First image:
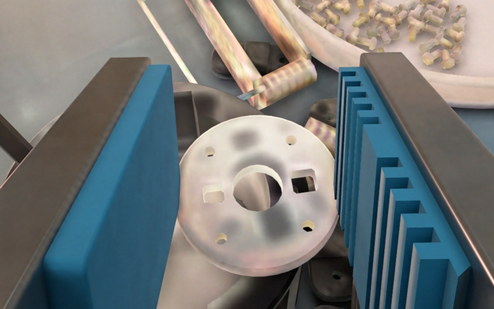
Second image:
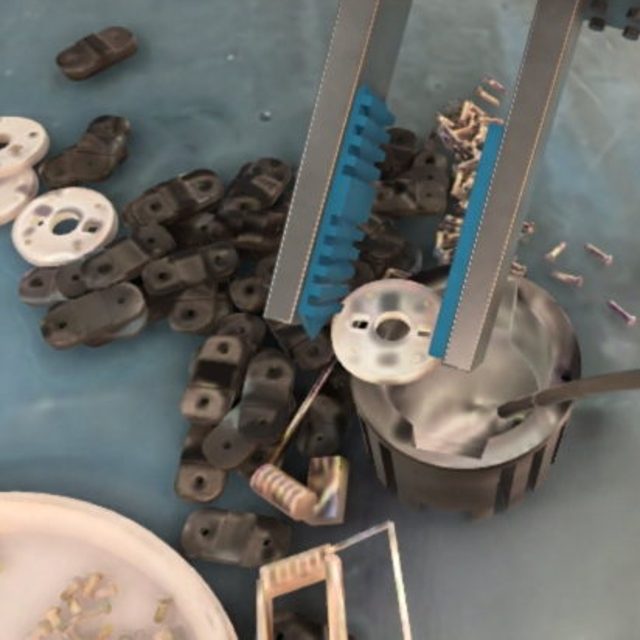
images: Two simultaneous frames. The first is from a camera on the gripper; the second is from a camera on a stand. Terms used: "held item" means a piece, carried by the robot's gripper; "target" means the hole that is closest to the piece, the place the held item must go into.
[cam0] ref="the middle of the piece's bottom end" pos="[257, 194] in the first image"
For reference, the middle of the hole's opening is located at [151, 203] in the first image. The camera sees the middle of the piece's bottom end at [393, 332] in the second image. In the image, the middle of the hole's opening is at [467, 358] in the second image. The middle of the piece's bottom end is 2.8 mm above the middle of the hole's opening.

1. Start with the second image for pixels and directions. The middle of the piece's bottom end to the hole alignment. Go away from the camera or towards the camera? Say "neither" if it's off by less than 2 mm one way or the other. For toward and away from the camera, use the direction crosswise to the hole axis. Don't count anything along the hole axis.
Towards

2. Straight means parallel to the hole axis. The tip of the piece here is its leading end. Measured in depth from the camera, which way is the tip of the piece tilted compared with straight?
Toward the camera

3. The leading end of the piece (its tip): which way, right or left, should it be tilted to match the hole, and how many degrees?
Right, 2.4°

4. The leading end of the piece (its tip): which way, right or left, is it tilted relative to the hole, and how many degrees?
Left, 2.4°

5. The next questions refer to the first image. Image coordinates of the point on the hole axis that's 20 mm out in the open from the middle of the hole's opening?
[127, 133]

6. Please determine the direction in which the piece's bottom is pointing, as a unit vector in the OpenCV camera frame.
[0.03, 0.45, 0.89]

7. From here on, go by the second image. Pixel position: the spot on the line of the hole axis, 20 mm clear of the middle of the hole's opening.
[469, 314]

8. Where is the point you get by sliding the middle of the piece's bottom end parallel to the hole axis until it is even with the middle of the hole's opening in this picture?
[393, 338]

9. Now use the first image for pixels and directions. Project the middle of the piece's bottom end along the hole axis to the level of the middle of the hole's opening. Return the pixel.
[257, 202]
